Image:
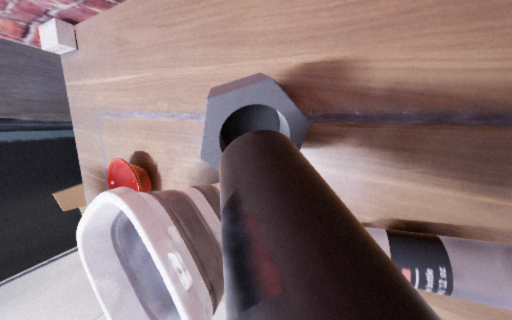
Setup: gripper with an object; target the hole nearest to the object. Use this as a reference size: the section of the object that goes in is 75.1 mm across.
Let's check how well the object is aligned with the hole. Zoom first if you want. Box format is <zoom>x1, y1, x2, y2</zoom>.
<zoom>170, 40, 450, 320</zoom>
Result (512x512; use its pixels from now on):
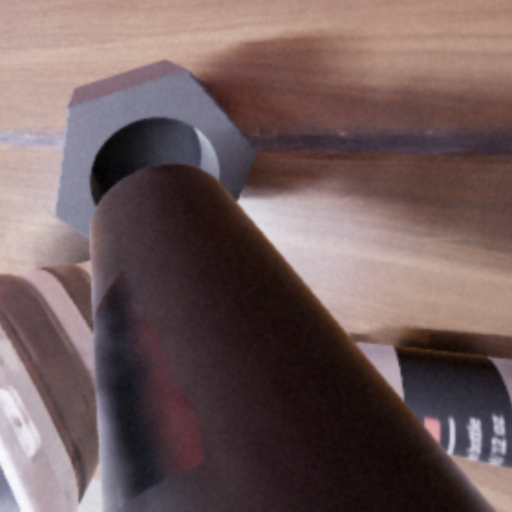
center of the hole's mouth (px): (156, 183)
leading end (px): (160, 223)
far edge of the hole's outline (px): (173, 234)
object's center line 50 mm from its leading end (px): (192, 305)
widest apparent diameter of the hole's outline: 131 px
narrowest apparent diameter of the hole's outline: 118 px
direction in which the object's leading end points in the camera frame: [-0.24, -0.63, 0.74]
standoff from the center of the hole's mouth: 3.4 cm
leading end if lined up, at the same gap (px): (167, 212)
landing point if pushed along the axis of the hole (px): (151, 193)
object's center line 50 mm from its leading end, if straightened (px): (183, 292)
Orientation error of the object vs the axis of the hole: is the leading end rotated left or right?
left
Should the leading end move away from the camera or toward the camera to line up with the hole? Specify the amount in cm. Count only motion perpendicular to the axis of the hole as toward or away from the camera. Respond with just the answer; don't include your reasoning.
toward, 0.5 cm
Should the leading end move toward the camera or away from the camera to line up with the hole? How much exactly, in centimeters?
toward, 0.5 cm
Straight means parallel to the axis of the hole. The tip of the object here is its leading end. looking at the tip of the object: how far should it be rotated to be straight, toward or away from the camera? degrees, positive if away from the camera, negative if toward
+11°
